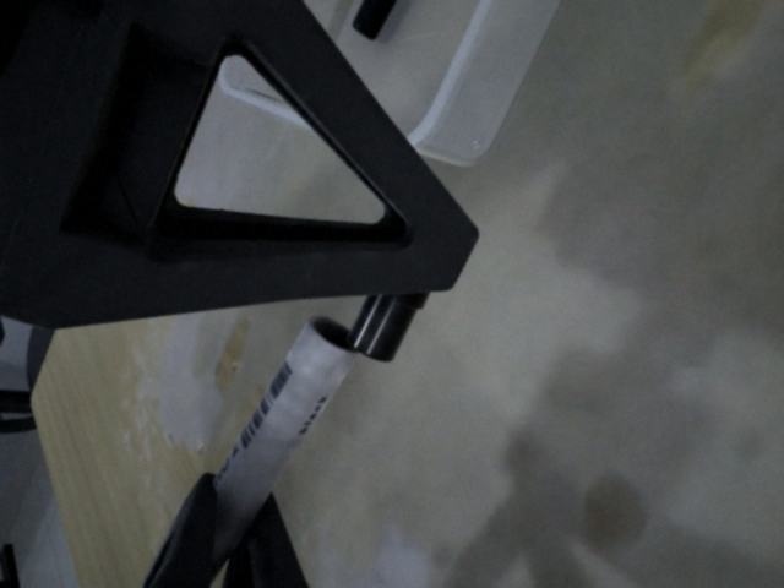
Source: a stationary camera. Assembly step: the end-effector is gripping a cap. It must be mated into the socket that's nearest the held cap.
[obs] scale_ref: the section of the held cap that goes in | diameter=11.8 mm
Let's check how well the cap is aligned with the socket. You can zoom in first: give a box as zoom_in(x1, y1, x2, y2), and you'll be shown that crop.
zoom_in(250, 270, 440, 460)
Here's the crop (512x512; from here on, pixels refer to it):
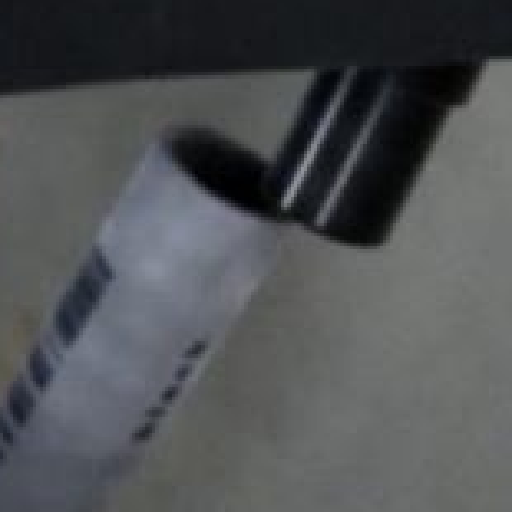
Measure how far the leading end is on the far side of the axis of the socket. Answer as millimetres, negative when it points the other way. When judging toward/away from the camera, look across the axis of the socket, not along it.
-0.9
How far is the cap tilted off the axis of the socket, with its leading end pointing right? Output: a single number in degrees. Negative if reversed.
7
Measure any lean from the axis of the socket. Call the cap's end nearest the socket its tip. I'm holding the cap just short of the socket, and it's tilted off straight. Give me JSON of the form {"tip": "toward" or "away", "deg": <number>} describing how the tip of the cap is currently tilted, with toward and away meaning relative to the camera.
{"tip": "toward", "deg": 6}
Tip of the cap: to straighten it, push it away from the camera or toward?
Away
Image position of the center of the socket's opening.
(233, 170)
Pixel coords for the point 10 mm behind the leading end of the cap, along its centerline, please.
(372, 113)
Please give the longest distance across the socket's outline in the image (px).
139 px
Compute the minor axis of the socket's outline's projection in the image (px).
53 px
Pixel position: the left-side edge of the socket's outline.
(173, 133)
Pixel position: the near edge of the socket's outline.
(216, 193)
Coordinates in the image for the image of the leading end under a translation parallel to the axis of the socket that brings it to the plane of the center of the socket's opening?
(316, 227)
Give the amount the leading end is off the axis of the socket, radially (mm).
8.6 mm
